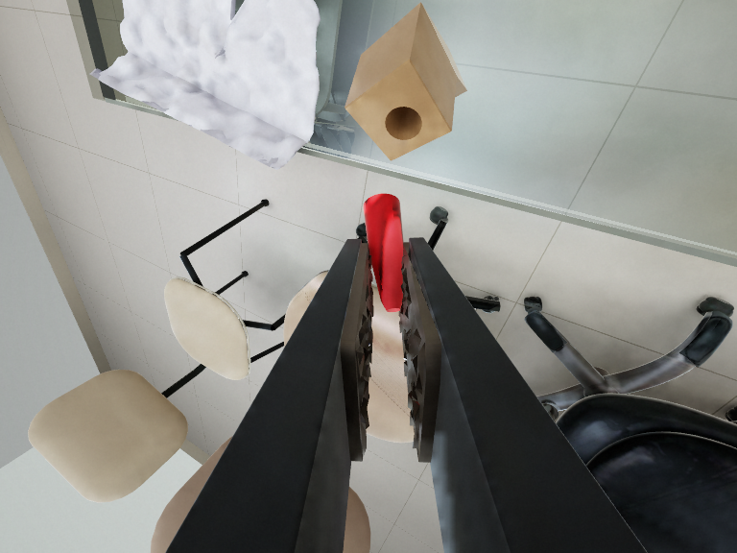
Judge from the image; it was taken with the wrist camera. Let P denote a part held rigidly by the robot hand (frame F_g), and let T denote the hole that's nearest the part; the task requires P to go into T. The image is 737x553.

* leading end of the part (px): (381, 205)
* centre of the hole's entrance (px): (403, 124)
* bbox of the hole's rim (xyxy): [384, 106, 422, 140]
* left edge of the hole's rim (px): (385, 121)
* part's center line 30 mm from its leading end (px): (392, 302)
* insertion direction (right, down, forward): [0.18, -0.91, 0.38]
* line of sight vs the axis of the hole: 38°
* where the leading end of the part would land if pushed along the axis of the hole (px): (396, 128)
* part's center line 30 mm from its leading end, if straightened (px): (362, 301)

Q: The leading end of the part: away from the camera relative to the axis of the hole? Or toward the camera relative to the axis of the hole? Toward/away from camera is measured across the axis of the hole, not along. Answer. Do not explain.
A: away

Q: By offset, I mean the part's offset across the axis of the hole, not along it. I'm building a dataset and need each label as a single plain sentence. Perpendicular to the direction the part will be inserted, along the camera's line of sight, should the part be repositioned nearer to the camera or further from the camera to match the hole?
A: It should be repositioned nearer to the camera.

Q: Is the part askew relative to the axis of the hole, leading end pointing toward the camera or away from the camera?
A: away

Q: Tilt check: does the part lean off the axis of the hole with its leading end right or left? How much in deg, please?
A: left, 14°
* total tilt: 14°
